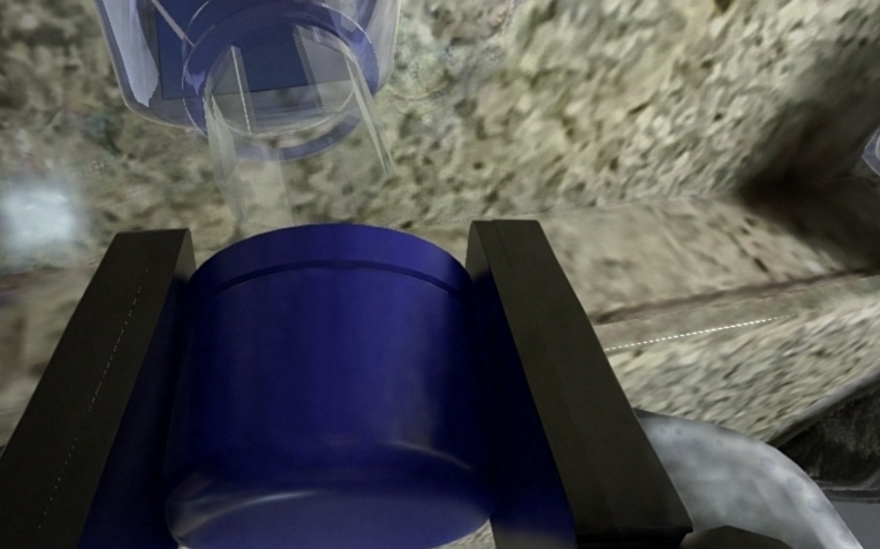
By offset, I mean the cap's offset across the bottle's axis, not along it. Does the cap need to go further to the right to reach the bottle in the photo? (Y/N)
Y
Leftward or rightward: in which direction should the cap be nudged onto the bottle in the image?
Rightward
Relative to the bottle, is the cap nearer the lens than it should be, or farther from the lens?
Nearer
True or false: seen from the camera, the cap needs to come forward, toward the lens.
False
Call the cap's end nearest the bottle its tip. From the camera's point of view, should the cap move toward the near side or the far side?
Toward the far side.
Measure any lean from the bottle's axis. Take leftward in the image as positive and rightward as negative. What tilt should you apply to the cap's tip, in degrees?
13°
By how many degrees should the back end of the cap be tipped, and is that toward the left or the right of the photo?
13°, toward the right.
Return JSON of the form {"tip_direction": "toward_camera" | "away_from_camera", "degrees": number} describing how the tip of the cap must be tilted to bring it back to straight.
{"tip_direction": "away_from_camera", "degrees": 2}
